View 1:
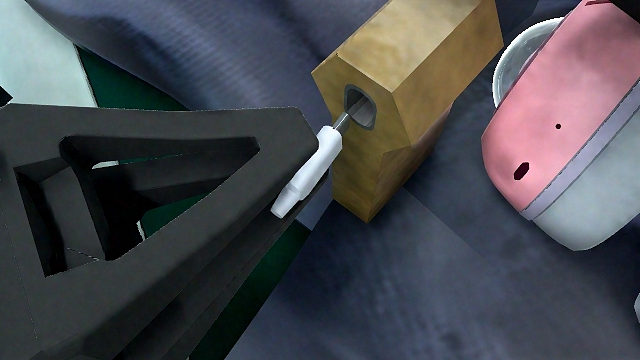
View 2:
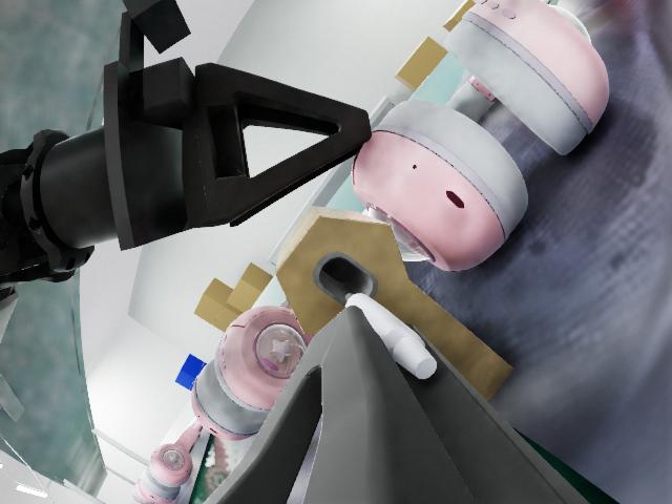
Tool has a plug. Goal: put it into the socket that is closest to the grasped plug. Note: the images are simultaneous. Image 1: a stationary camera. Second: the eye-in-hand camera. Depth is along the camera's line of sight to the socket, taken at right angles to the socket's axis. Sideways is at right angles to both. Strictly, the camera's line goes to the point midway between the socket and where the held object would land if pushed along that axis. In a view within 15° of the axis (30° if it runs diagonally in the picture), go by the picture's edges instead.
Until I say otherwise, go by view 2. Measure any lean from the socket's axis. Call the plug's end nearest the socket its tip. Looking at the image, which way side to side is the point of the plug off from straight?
Left
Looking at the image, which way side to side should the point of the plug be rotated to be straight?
Right
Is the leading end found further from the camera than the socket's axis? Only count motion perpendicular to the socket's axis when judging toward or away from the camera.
yes
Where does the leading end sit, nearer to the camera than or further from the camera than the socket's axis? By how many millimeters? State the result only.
further, 6 mm
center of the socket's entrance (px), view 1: [359, 108]
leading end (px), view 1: [346, 120]
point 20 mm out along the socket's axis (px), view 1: [312, 155]
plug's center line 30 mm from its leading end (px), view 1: [285, 200]
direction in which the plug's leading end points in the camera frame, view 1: [0.57, -0.77, 0.29]
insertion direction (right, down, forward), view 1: [0.66, -0.68, 0.33]
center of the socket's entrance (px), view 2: [346, 281]
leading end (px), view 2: [358, 303]
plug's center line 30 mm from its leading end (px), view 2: [413, 356]
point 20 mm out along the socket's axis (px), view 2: [362, 311]
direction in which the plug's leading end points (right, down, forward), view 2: [-0.25, -0.15, 0.96]
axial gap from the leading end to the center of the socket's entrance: 3 mm
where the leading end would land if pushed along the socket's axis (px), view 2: [356, 299]
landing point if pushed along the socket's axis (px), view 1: [352, 113]
